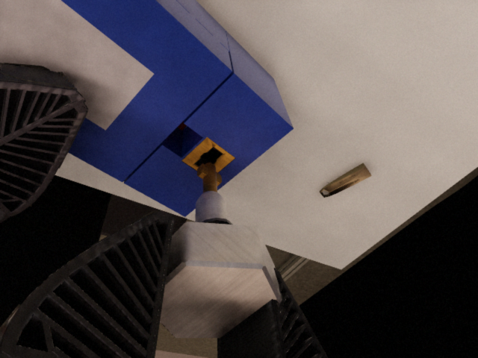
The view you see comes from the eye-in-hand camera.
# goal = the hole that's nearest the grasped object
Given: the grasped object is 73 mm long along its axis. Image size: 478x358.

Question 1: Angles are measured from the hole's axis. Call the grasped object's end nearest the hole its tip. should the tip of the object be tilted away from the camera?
no
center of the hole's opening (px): (208, 159)
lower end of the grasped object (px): (209, 164)
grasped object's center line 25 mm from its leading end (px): (210, 199)
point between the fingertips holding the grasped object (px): (214, 264)
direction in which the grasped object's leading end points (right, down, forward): [-0.10, -0.59, 0.80]
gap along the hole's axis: 3.3 mm
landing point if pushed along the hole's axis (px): (208, 160)
